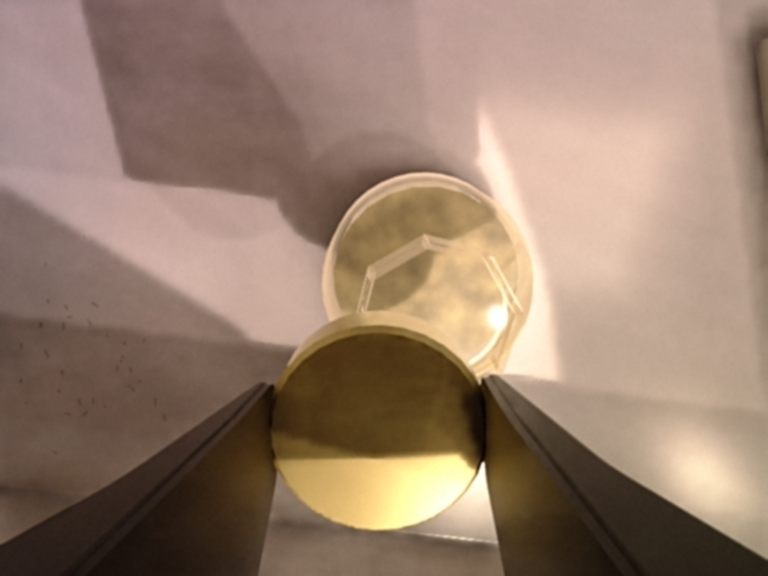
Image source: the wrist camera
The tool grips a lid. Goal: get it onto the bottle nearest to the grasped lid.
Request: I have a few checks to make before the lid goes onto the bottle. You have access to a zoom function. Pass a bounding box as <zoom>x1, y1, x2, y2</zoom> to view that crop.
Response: <zoom>190, 166, 600, 576</zoom>
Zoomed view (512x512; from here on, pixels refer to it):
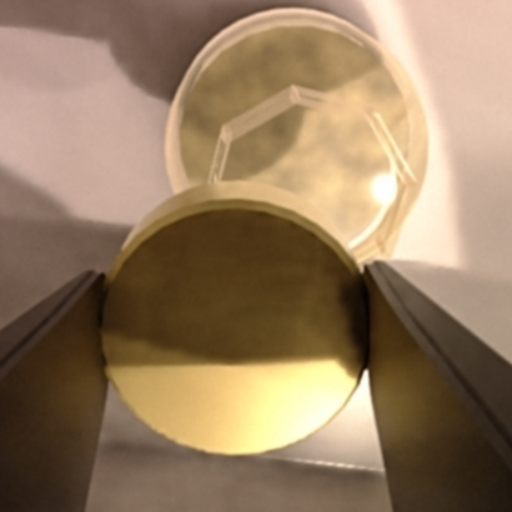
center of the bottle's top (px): (309, 198)
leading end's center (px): (236, 302)
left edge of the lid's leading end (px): (111, 312)
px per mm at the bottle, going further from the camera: 6.4
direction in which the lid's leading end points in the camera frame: [0.02, -0.21, 0.98]
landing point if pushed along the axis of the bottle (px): (236, 288)

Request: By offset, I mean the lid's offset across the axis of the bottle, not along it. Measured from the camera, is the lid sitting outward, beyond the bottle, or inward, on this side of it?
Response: Outward

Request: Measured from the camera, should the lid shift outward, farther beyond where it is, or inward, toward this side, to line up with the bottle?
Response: Inward

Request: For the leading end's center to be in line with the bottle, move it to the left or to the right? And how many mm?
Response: 11.9 mm right

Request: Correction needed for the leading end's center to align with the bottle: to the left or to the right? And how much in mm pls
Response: 11.9 mm right

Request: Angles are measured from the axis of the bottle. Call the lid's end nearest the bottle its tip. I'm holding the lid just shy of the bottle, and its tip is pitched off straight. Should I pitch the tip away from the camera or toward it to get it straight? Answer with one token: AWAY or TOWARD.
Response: TOWARD

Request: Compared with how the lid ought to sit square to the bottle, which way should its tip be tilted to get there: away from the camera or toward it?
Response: Toward it
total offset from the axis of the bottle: 18.1 mm
